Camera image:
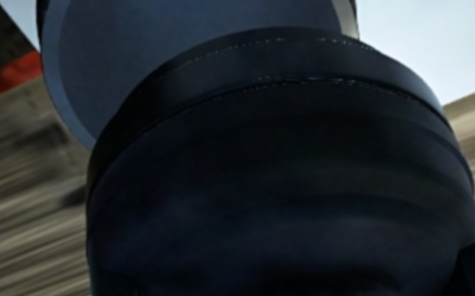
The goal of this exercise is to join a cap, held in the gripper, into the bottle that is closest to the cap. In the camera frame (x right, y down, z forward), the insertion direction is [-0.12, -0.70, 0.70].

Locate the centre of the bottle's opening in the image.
(205, 74)
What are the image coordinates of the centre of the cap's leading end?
(264, 157)
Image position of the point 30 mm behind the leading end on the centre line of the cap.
(288, 271)
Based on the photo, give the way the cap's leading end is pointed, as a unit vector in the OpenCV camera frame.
[-0.15, -0.81, 0.57]
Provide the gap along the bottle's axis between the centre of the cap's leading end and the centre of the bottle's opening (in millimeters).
27 mm
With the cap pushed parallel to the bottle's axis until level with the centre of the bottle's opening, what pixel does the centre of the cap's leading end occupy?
(251, 92)
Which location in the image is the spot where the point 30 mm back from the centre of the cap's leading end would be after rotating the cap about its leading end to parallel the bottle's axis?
(284, 256)
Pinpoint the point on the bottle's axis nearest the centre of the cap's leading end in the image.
(212, 139)
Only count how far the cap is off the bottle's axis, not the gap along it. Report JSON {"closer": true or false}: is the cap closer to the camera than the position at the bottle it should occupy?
{"closer": false}
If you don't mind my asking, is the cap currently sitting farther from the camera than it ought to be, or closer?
farther
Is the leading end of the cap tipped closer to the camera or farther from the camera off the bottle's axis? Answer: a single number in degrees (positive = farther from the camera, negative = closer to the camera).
-10
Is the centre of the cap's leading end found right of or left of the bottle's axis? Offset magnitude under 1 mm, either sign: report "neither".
Right
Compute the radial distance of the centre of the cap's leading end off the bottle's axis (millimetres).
13 mm
